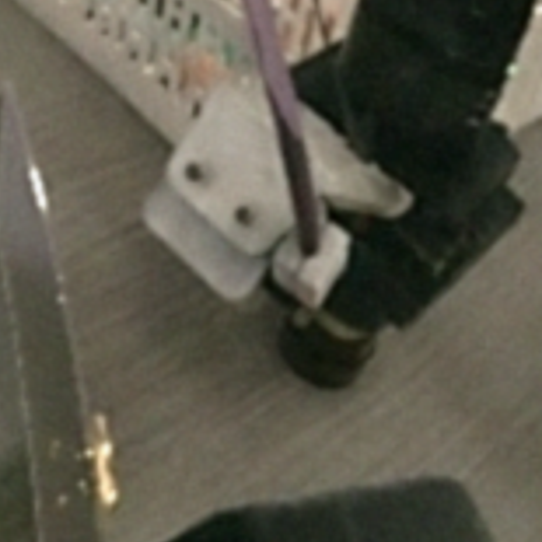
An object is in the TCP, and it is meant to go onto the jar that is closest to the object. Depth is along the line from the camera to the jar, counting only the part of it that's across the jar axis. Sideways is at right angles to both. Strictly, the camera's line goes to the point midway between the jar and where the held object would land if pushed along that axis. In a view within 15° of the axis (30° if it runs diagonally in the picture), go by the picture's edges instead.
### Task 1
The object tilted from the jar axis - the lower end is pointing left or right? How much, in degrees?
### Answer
left, 2°
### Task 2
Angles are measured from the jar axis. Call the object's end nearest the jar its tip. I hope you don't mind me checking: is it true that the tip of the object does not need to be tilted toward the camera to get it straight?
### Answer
Yes
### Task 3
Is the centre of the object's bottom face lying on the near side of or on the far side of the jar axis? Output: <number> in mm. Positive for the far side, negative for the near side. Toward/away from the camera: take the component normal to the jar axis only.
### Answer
4.0
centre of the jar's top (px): [342, 303]
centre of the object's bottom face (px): [350, 290]
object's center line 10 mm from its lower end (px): [359, 273]
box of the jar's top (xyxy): [301, 266, 381, 343]
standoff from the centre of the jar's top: 5.3 mm
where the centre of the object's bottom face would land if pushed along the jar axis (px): [346, 299]
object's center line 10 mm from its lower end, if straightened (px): [358, 274]
